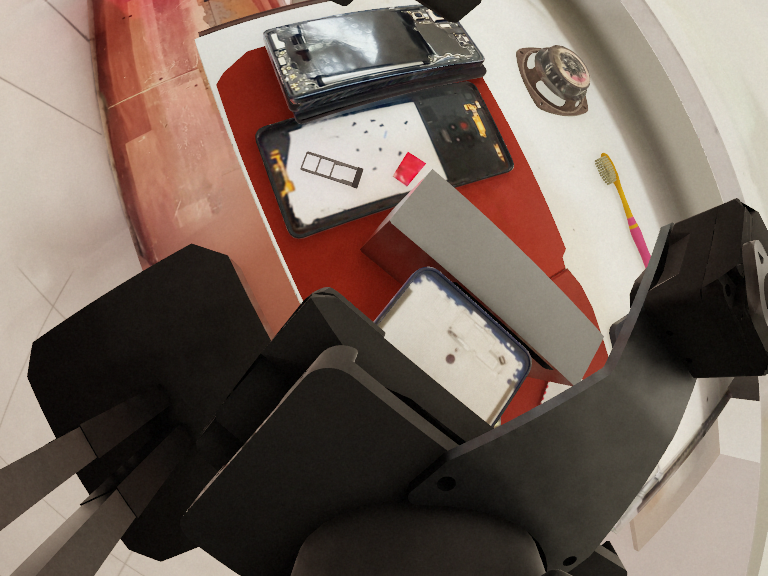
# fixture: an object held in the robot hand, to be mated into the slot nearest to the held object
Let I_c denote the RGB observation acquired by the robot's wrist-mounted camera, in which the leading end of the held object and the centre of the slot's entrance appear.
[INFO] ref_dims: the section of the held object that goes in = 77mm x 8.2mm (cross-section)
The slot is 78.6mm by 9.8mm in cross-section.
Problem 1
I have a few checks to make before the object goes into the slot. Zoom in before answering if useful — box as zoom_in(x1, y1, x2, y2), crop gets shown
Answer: zoom_in(340, 180, 580, 420)
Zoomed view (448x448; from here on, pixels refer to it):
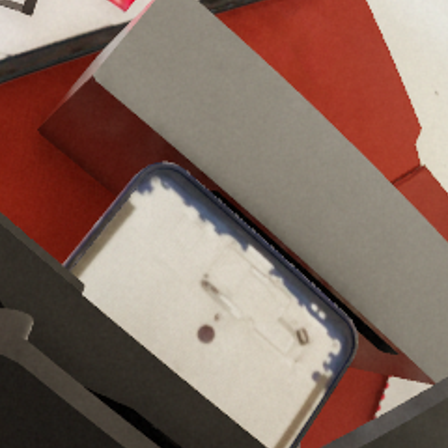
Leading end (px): [265, 246]
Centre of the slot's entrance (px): [307, 278]
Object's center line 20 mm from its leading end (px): [223, 306]
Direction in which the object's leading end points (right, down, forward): [0.61, -0.74, 0.27]
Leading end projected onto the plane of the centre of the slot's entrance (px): [274, 232]
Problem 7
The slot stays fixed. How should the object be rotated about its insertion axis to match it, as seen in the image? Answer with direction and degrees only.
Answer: clockwise 4 degrees
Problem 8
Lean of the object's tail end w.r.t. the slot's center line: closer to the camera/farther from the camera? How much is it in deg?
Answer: 4° closer
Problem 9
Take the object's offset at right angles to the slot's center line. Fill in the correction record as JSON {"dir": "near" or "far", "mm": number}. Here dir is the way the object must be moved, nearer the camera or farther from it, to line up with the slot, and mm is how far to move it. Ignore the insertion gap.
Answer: {"dir": "far", "mm": 18.0}
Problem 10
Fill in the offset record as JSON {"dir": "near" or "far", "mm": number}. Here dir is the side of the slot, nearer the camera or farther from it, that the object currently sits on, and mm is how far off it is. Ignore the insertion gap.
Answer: {"dir": "near", "mm": 18.0}
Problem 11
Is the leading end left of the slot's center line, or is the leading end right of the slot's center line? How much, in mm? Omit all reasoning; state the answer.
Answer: 14.5 mm left
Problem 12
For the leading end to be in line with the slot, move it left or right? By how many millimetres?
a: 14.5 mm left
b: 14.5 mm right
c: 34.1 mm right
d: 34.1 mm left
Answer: b
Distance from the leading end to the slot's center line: 23.1 mm
